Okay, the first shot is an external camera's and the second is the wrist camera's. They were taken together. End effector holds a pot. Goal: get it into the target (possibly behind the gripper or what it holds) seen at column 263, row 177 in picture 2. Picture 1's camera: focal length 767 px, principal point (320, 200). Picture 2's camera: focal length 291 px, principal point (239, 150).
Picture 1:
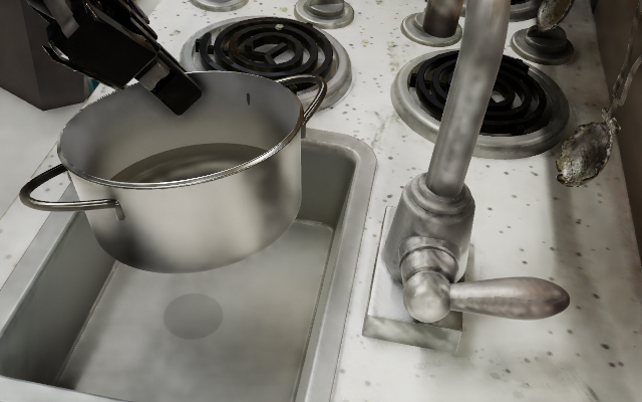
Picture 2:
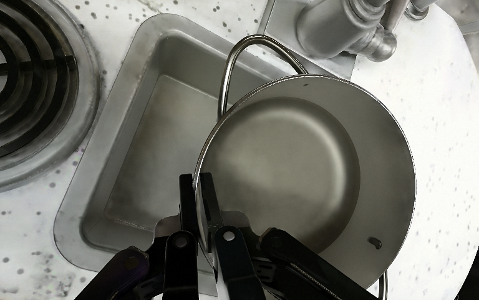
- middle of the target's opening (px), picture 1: (202, 240)
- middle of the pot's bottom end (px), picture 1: (200, 217)
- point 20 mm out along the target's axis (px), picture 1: (201, 216)
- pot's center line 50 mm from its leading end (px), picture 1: (185, 140)
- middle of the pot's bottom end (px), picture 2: (276, 179)
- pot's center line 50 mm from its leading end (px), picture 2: (305, 191)
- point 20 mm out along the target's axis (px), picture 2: (276, 178)
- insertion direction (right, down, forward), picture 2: [-0.38, 0.07, 0.92]
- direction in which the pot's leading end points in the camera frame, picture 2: [-0.21, -0.05, 0.98]
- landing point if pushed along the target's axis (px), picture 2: (264, 178)
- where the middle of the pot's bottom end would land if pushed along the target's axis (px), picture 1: (201, 241)

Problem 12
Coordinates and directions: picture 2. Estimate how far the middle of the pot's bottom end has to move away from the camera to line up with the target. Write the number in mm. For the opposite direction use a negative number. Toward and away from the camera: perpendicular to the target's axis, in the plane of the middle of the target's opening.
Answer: -0.6

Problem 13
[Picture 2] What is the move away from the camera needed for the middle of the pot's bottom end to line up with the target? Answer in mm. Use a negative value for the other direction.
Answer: -0.6

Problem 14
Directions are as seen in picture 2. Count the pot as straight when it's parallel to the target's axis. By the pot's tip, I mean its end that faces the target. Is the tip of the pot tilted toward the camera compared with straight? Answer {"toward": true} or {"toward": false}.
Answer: {"toward": false}

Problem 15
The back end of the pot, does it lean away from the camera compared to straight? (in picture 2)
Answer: No

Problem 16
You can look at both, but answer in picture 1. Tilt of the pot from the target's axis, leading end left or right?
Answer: right

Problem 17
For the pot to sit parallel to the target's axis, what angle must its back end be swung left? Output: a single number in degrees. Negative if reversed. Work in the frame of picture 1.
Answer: -7
